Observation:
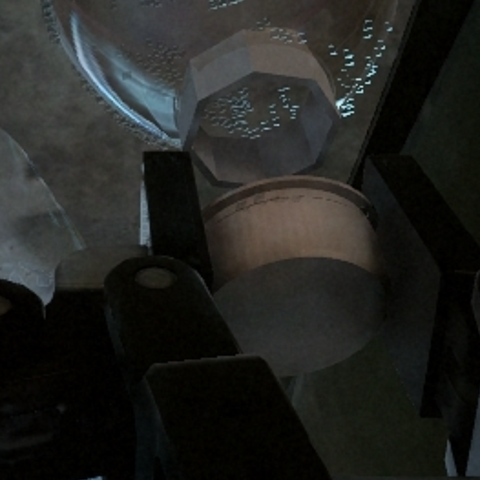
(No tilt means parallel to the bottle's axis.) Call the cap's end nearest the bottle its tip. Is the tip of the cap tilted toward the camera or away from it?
toward

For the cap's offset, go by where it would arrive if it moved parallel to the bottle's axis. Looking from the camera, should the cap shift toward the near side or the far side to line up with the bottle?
Near side

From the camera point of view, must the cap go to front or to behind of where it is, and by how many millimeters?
To front, 7.4 mm

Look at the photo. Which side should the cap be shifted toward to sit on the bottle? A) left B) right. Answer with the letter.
B

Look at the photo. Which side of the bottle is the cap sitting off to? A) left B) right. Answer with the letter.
A
